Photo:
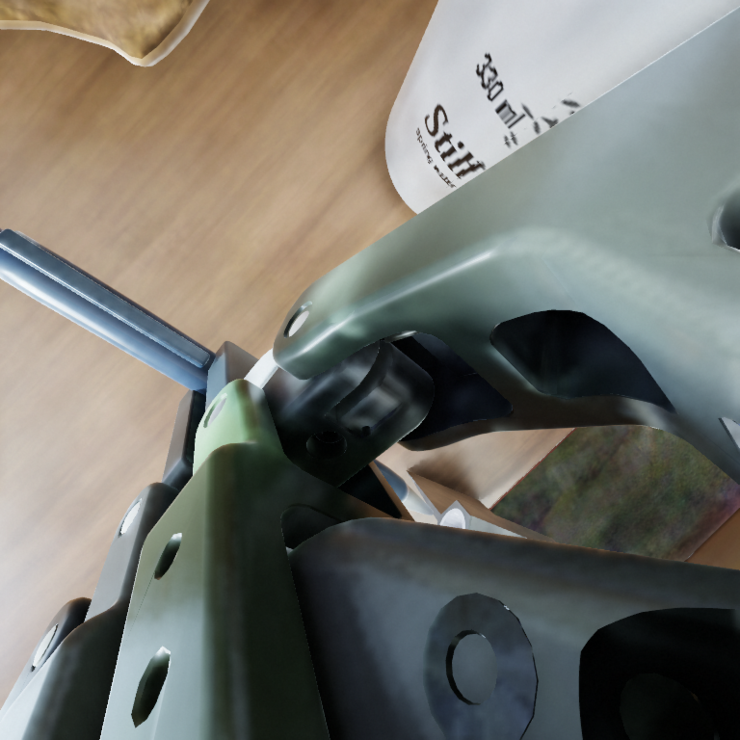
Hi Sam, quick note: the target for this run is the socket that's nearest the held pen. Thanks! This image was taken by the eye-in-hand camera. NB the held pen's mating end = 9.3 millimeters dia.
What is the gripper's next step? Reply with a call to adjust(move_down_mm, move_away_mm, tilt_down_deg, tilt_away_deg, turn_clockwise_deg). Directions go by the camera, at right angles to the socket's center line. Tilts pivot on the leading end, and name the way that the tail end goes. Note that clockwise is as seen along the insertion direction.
adjust(3.7, -3.4, 7, 15, 0)
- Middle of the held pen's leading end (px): (432, 513)
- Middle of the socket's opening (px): (450, 533)
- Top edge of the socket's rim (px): (456, 513)
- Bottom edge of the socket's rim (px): (444, 554)
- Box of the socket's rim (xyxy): [438, 513, 462, 555]
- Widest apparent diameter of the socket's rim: 43 px
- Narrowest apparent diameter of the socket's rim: 22 px
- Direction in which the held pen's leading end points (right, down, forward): [0.73, 0.55, 0.41]
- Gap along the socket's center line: 6.0 mm
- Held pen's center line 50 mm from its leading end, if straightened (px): (289, 457)
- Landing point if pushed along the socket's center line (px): (448, 520)
